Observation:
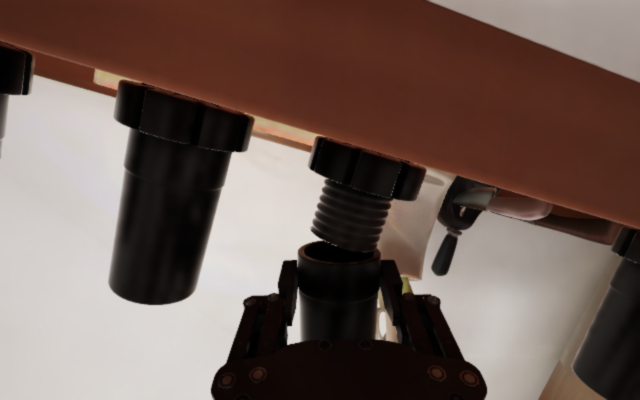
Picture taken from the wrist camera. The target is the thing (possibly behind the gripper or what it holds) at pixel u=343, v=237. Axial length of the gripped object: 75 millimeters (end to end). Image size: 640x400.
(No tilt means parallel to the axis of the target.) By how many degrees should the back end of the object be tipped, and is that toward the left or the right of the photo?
16°, toward the left.
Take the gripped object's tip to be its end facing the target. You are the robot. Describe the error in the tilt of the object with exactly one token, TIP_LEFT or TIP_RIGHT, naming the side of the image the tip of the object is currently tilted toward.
TIP_LEFT
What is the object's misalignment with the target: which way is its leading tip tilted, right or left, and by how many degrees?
Left, 16 degrees
